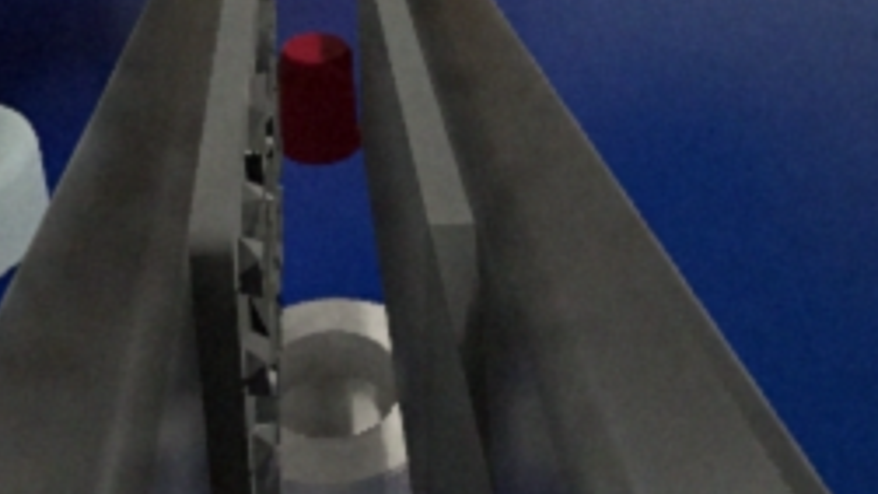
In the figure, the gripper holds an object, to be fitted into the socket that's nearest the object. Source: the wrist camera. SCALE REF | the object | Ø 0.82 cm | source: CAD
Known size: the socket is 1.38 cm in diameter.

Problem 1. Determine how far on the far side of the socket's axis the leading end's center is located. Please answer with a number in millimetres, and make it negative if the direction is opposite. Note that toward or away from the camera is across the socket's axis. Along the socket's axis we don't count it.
6
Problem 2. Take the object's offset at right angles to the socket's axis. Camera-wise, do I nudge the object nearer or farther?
nearer
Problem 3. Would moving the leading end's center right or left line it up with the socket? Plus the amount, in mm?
0 mm
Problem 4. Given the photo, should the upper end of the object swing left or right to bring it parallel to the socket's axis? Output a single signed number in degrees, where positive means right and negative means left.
-1
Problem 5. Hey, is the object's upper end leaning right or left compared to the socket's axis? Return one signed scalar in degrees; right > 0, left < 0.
1
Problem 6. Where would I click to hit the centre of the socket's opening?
(330, 380)
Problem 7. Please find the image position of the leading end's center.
(319, 141)
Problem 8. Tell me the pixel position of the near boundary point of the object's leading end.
(321, 165)
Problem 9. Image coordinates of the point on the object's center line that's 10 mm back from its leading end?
(315, 47)
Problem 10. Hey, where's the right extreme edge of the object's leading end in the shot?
(362, 138)
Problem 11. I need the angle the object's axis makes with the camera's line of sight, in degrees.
58
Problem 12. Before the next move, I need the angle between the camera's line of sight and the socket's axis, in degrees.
46
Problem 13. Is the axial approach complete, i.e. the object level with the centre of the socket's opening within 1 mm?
no
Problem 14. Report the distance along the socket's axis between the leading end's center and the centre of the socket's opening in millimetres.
23 mm
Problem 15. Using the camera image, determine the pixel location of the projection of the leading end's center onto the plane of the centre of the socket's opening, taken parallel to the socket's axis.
(331, 333)
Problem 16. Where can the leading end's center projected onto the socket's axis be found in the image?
(317, 179)
